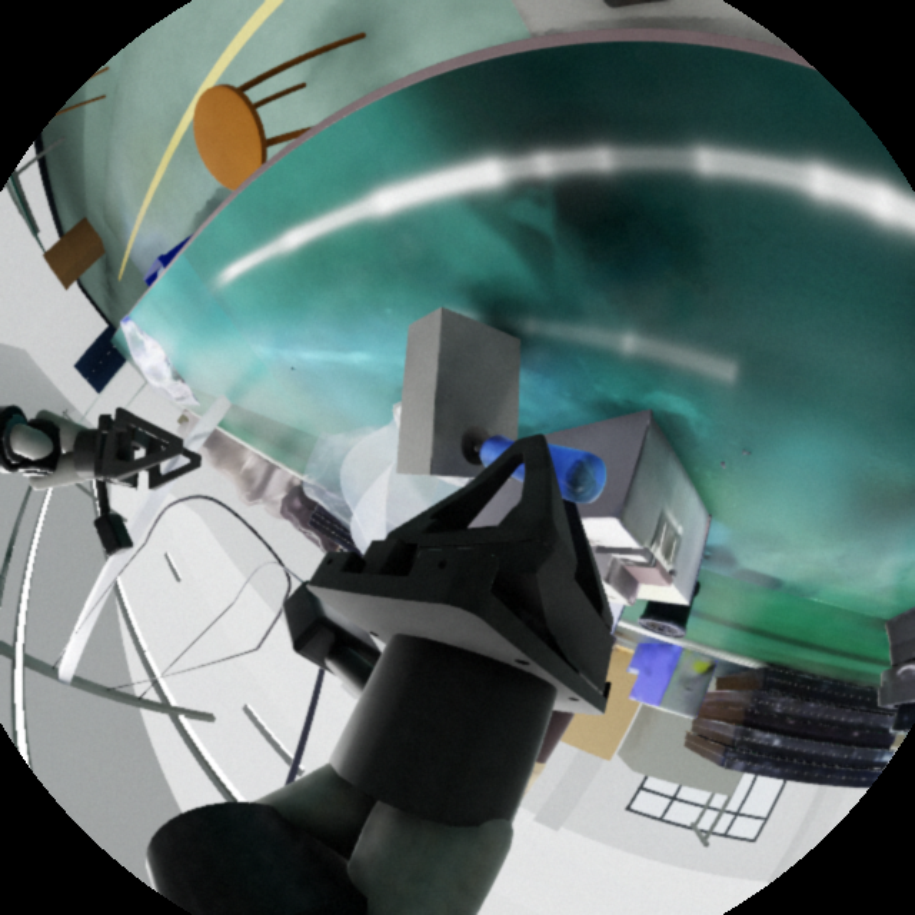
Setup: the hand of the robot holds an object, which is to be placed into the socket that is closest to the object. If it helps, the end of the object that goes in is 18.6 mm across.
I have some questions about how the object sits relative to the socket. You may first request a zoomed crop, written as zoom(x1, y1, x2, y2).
zoom(370, 350, 520, 500)
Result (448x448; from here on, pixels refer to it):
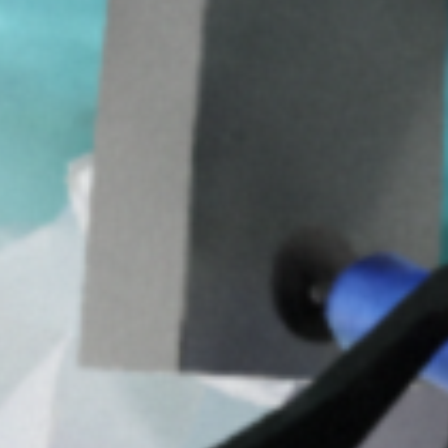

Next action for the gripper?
Tilt the object's rear end 10° toward the top of the picture and 10° away from the viewer, pivoting on its leading end. Shift the object 2.2 mm away from the viewer. Then guide it straight in.

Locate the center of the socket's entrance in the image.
[318, 283]

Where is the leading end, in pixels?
[318, 291]

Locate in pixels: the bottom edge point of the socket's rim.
[320, 343]

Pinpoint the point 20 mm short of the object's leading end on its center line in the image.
[377, 308]

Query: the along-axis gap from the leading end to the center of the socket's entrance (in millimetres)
2.5 mm

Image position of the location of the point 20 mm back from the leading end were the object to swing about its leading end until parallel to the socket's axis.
[391, 288]

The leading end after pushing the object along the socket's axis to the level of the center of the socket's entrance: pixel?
[310, 292]
